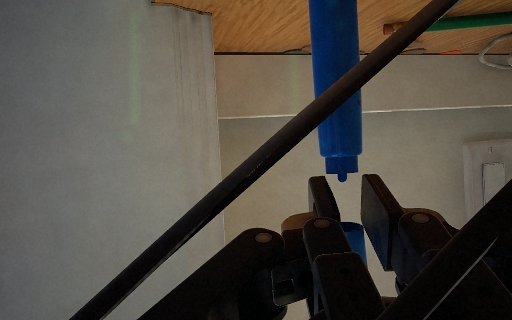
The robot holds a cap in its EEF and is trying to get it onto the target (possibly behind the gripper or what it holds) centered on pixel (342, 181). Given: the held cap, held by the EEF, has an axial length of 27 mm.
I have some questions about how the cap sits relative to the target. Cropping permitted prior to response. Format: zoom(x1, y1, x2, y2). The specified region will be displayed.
zoom(300, 150, 400, 250)
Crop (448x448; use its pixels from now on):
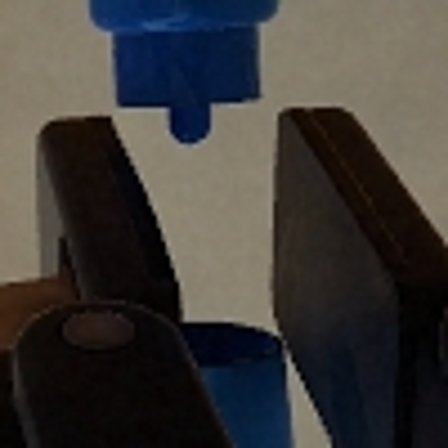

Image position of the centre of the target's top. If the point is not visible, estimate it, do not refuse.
[191, 141]

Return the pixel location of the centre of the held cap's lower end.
[201, 341]

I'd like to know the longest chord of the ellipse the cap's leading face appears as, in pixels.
165 px

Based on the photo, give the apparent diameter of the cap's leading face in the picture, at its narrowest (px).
46 px

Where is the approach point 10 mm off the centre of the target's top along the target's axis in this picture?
[197, 258]

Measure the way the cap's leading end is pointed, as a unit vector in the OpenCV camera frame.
[-0.05, -0.99, -0.12]

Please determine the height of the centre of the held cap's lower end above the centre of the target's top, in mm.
18.8 mm

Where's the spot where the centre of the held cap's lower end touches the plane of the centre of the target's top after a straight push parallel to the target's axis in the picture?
[190, 133]

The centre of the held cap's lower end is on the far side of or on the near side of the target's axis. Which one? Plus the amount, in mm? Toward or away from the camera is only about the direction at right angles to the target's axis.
Unclear from this view: probably between 0.0 mm and 18.0 mm to the far side. I'd look again from closer, or from another side.

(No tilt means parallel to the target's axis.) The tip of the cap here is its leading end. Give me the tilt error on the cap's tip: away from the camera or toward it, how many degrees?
Toward the camera, 5°

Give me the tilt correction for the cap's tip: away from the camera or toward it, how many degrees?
Away from the camera, 5°

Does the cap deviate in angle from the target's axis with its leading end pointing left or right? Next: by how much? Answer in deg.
right, 1°

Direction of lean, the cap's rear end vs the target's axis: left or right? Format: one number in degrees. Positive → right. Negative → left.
-1
